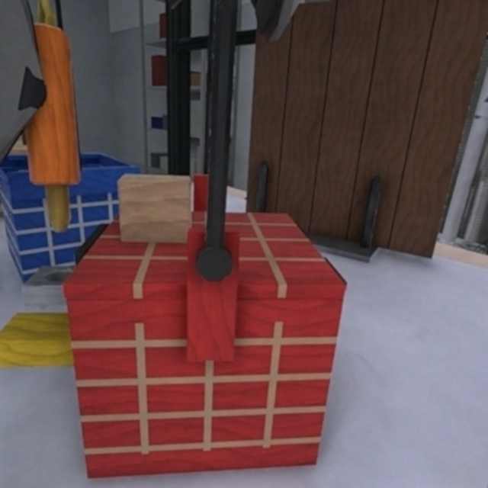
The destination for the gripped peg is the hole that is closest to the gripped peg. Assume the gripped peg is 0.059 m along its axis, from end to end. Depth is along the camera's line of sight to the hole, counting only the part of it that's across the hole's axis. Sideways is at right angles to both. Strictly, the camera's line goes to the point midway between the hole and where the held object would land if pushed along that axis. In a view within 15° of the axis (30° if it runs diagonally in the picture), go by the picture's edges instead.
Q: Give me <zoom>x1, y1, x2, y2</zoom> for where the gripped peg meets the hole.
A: <zoom>0, 130, 200, 330</zoom>
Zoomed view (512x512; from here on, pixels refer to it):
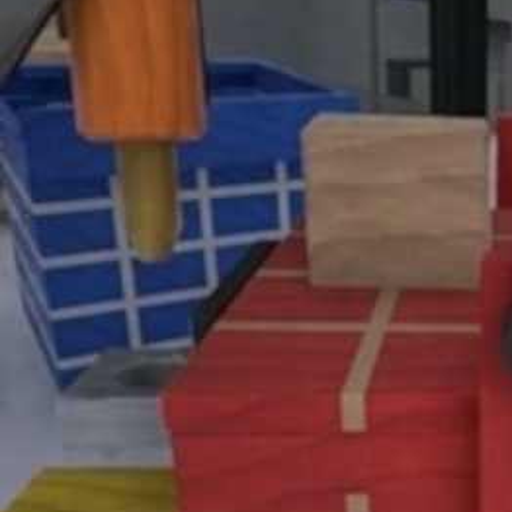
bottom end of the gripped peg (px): [156, 259]
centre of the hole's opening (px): [154, 372]
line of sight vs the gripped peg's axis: 82°
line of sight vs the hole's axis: 67°
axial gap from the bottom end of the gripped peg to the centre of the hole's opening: 15.4 mm
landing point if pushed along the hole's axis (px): [169, 371]
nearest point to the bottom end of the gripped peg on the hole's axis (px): [141, 260]
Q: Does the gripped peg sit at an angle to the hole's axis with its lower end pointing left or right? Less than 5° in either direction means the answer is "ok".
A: ok
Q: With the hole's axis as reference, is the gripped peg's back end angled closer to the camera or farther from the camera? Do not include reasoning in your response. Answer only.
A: farther
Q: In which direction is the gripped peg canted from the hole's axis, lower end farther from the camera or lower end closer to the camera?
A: closer
